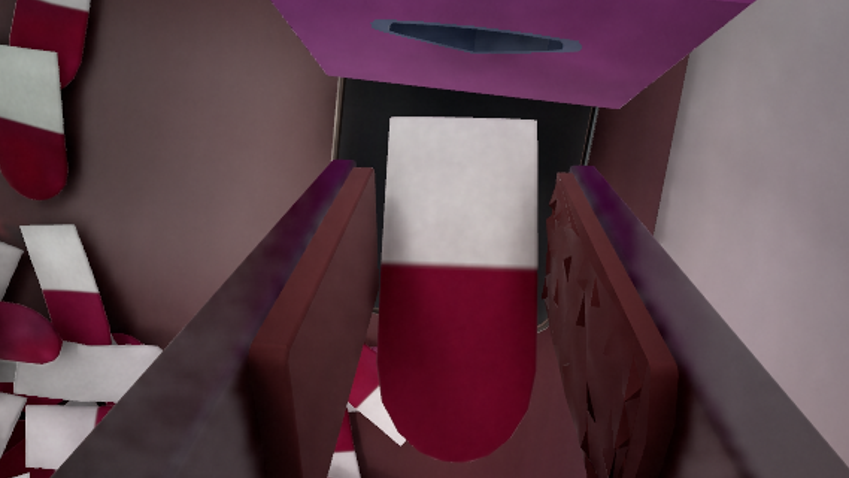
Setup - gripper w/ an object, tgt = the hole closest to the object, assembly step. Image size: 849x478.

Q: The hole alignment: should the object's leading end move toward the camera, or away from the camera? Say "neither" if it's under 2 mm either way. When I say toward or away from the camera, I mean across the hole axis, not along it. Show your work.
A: Leading end at (462, 120), hole at (474, 41)
Gap along the axis ≈ 13.4 mm
Pushed straight in, it lands at (473, 41)
Its miss has a component of 0.6 px away from the camera
Scale that way ≈ 2.28 px/mm
Offset = 0.6 / 2.28 = 0.3 mm
=> neither
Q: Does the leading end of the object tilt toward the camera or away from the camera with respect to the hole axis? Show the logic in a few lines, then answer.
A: If it were straight, the object would be seen about 77° from end-on
It's seen about 73° from end-on
Its tail end leans 77 - 73 = 4° toward the camera, so its leading end points away from the camera
=> Away
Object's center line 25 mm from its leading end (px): (458, 273)
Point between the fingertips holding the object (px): (459, 233)
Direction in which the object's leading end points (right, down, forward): [0.04, -0.99, 0.13]
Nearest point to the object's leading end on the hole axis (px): (464, 120)
